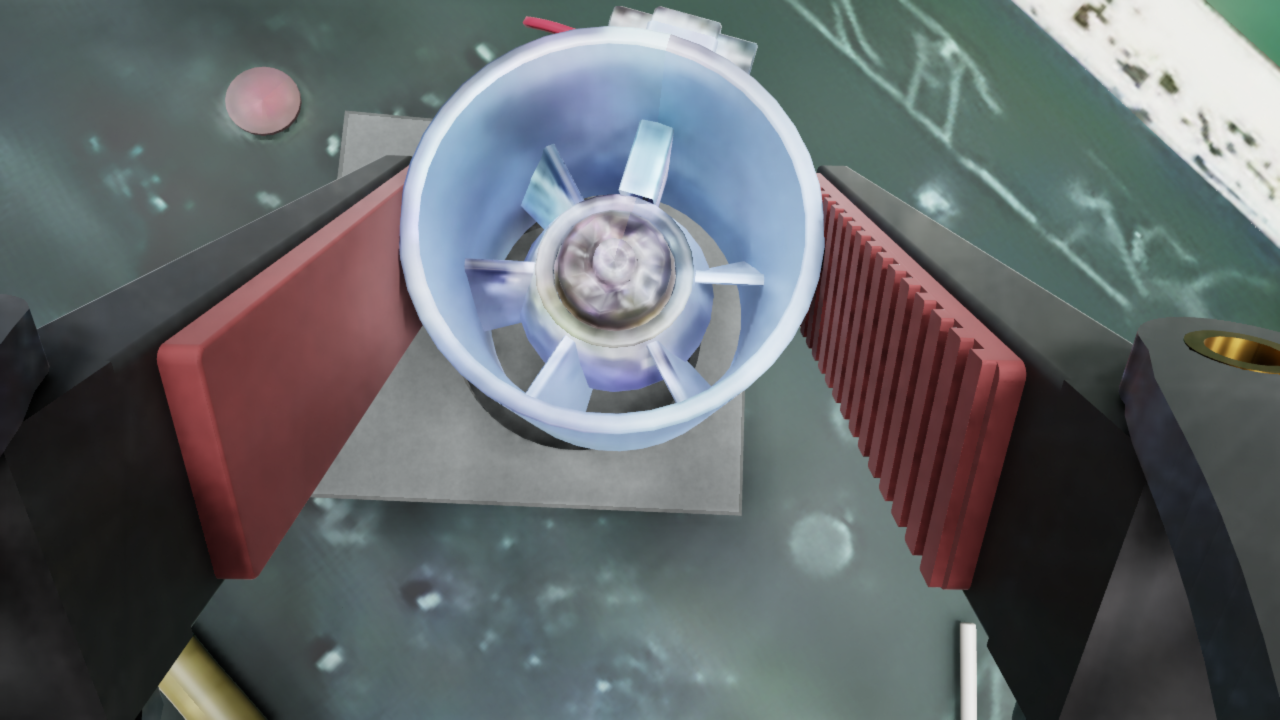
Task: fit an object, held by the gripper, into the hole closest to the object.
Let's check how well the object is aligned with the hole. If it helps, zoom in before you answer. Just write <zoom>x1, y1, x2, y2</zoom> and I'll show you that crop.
<zoom>320, 110, 850, 640</zoom>
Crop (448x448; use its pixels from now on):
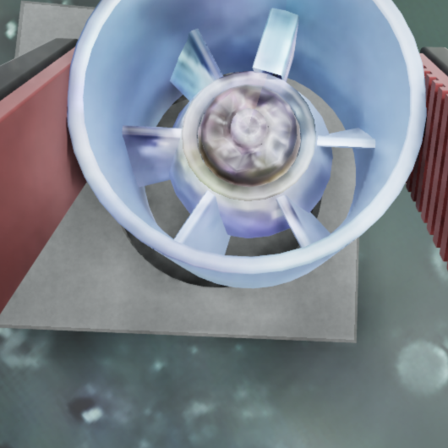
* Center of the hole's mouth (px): x=218, y=181
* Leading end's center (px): x=250, y=172
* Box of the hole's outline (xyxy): [111, 80, 322, 287]
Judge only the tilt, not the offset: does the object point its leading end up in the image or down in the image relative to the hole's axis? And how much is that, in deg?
Down, 1°
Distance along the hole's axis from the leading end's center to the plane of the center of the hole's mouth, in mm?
Unclear when looking along the axis: roughly 21 to 41 mm. A look from the side would help.
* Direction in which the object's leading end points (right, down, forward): [-0.02, 0.17, 0.99]
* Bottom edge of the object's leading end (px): x=249, y=288
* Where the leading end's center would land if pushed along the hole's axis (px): x=242, y=193
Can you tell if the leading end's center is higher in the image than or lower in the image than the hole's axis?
Lower
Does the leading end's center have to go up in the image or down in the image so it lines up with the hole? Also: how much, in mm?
Up, 3.4 mm
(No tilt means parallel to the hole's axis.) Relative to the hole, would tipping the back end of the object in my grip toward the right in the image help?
Yes
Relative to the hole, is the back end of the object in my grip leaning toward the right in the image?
No
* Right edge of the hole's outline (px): x=322, y=183
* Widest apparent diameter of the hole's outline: 212 px
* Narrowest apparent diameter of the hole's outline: 205 px
